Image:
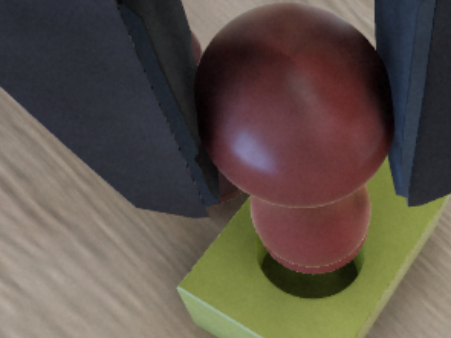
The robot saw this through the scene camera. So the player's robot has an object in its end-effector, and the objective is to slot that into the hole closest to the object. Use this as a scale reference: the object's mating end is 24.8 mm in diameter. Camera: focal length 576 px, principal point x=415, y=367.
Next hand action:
Swing the object's top 4 degrees to the right and 9 degrees further from the camera, pivoting on its bottom. Then slide it straight in.
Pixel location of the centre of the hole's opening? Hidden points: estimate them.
x=311, y=248
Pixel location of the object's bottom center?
x=313, y=221
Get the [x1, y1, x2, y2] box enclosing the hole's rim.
[255, 199, 364, 298]
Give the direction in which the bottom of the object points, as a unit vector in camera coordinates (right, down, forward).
[-0.12, 0.10, 0.99]
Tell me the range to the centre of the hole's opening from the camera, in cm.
14.6 cm
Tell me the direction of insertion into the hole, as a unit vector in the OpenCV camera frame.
[-0.19, 0.25, 0.95]
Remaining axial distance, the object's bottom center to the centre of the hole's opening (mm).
13 mm
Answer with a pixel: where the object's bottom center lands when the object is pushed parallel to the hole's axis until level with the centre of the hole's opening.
x=312, y=247
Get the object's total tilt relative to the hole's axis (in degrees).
10 degrees
